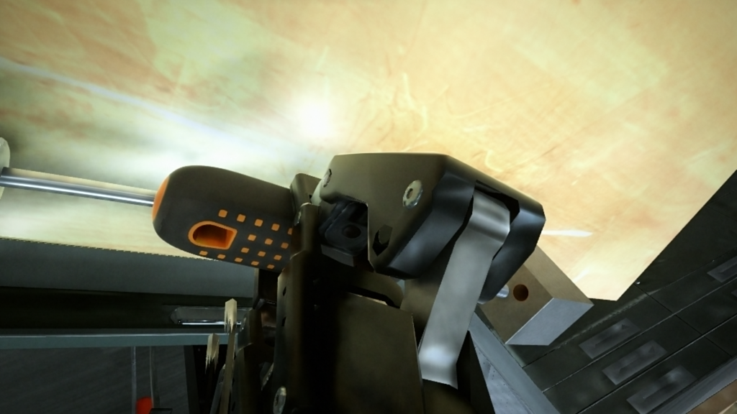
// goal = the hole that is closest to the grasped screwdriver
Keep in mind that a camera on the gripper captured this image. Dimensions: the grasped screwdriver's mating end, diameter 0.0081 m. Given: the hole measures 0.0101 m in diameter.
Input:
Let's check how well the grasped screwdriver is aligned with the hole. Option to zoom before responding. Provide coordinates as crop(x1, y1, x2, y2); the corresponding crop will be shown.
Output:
crop(460, 250, 560, 350)
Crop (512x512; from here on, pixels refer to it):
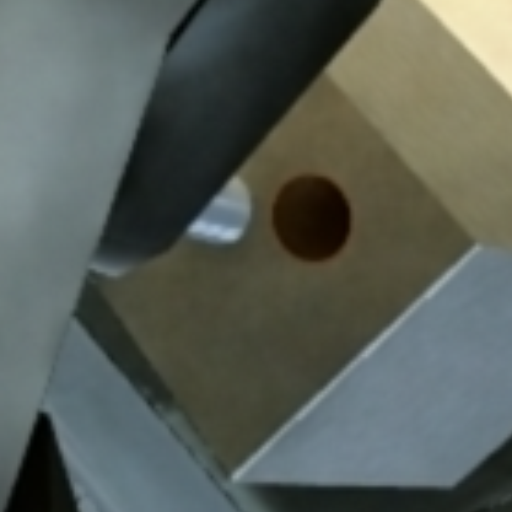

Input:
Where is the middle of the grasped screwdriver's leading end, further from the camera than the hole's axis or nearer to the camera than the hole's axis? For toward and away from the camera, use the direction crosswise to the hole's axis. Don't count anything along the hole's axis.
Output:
nearer

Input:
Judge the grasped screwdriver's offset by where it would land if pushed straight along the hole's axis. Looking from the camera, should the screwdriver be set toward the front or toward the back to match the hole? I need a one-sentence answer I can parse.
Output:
It should be set toward the back.

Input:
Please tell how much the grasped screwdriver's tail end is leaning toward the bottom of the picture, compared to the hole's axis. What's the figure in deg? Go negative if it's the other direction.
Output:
-4

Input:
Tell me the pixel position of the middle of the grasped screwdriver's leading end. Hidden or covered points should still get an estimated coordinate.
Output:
(224, 209)

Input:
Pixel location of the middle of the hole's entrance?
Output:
(311, 217)

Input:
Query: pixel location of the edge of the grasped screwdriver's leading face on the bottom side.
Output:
(218, 245)

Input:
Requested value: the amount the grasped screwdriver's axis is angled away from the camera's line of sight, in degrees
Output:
40

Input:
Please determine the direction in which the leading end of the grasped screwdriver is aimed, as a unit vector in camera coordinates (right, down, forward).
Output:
[0.82, 0.28, 0.49]

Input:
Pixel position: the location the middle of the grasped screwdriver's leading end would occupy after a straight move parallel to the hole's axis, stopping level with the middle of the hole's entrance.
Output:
(326, 225)

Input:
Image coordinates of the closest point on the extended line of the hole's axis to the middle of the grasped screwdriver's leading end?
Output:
(208, 201)
